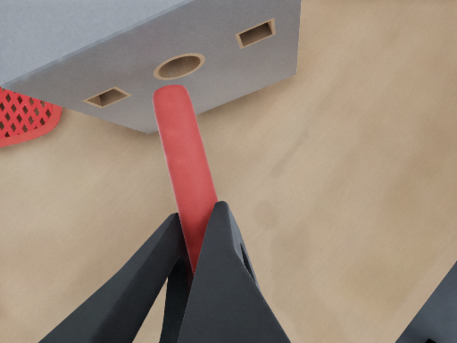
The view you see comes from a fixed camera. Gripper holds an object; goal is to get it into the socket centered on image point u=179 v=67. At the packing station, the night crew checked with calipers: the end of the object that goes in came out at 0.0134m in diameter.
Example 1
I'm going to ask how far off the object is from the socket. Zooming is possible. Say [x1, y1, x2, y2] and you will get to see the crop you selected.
[60, 0, 320, 260]
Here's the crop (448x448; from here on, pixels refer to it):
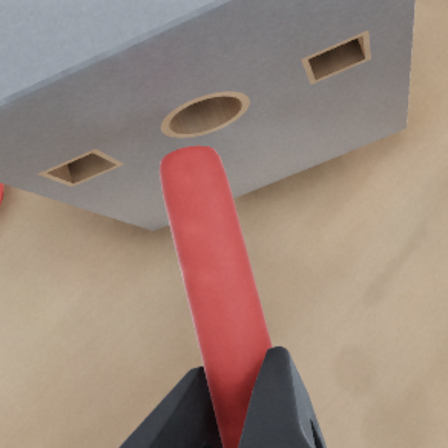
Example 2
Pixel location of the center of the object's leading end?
(187, 156)
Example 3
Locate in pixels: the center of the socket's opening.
(205, 116)
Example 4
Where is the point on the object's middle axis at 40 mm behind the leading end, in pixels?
(237, 354)
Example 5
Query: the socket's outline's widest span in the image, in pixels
76 px
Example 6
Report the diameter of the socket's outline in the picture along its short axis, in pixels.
30 px
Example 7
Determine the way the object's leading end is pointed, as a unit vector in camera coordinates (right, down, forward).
[-0.25, -0.96, 0.09]
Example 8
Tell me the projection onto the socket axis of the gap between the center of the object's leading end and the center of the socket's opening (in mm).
10.4 mm
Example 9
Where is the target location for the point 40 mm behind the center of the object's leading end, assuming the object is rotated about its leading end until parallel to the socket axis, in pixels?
(255, 348)
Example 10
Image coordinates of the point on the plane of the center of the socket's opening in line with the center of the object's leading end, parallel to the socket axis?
(170, 107)
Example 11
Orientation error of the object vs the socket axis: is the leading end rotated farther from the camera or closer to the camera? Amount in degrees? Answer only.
Farther, 1°
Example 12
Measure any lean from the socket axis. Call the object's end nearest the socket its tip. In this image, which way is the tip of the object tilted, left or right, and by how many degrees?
Right, 5 degrees
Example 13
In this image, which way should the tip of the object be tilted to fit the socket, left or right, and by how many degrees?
Left, 5 degrees
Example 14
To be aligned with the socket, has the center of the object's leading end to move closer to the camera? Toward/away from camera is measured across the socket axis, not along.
No
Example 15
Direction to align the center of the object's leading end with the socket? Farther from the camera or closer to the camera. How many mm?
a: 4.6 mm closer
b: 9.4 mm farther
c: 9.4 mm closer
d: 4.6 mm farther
b
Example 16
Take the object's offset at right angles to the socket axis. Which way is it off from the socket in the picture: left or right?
Left
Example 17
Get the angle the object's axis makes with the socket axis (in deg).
5°
